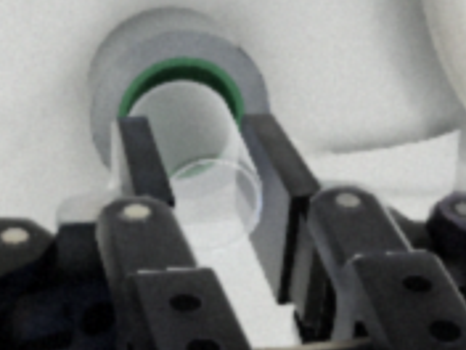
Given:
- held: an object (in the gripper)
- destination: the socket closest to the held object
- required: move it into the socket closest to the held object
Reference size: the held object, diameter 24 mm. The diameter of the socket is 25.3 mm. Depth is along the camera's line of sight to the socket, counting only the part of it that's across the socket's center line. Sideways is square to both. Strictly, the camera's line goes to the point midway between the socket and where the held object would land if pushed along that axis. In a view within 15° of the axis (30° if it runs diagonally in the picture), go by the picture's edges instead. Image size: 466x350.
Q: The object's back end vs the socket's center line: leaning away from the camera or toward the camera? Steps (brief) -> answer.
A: If it were straight, the object would be seen about 22° from end-on
It's seen about 25° from end-on
Its back end leans 25 - 22 = 3° away from the camera, so its leading end points toward the camera
Final answer: Away
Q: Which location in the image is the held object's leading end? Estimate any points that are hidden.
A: [178, 132]
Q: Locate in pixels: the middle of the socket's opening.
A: [181, 119]
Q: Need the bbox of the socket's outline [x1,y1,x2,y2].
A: [125, 65, 236, 171]
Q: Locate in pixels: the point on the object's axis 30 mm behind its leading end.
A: [205, 196]
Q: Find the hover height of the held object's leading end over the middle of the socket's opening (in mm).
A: 7.3 mm
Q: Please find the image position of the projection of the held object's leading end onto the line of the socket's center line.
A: [186, 130]
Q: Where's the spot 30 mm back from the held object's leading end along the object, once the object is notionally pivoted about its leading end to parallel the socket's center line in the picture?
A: [200, 190]
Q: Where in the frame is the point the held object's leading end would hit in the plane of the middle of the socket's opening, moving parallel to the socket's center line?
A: [174, 121]
